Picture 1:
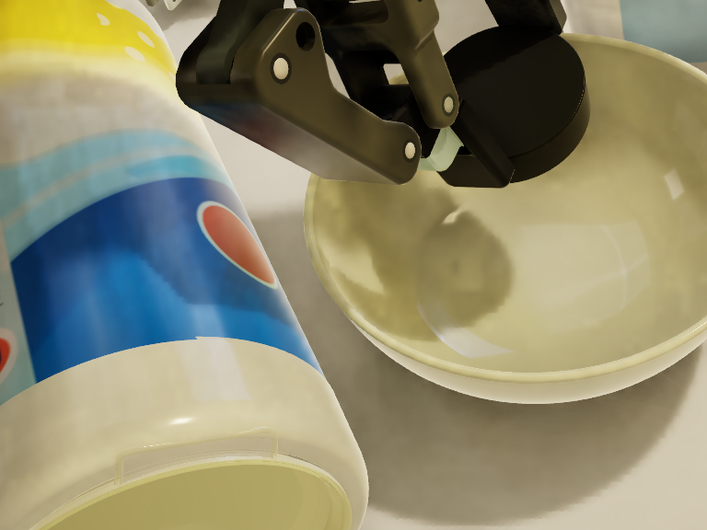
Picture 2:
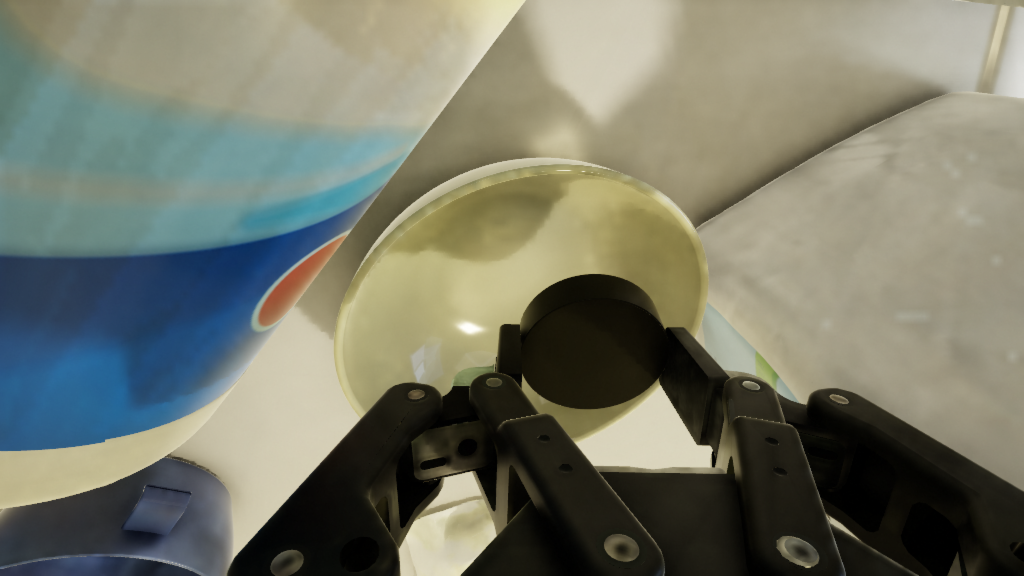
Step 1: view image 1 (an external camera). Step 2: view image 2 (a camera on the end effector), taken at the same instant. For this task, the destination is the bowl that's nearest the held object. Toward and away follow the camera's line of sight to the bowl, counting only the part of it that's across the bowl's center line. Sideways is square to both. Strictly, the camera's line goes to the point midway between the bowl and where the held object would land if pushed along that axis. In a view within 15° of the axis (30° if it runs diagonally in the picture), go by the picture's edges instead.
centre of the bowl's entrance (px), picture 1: (529, 182)
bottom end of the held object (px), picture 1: (510, 116)
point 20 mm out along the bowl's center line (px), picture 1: (526, 134)
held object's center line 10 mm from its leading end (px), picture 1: (504, 97)
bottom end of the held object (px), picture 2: (588, 331)
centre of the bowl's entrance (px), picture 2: (533, 346)
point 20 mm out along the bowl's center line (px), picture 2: (549, 386)
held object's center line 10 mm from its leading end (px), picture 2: (592, 350)
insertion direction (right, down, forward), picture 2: [-0.23, -0.58, 0.78]
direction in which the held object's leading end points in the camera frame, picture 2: [0.00, -0.57, 0.82]
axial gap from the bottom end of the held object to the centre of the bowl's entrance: 9 mm
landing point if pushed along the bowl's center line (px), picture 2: (579, 315)
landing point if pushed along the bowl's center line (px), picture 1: (511, 136)

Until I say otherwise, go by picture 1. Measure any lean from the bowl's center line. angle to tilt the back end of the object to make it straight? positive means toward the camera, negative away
-12°

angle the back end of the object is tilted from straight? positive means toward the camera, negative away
+12°

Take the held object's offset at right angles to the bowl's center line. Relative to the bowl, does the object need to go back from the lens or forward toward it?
Forward toward the lens, 20 mm.

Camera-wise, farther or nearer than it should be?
Farther

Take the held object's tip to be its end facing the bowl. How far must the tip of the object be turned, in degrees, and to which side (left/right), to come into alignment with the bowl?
7 degrees, left

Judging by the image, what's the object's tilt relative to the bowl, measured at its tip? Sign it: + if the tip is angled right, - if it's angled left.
7°

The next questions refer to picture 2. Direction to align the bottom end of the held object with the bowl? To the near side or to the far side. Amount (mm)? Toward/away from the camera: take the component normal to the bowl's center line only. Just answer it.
5 mm to the far side

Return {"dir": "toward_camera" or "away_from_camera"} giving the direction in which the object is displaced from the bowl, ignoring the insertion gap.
{"dir": "toward_camera"}
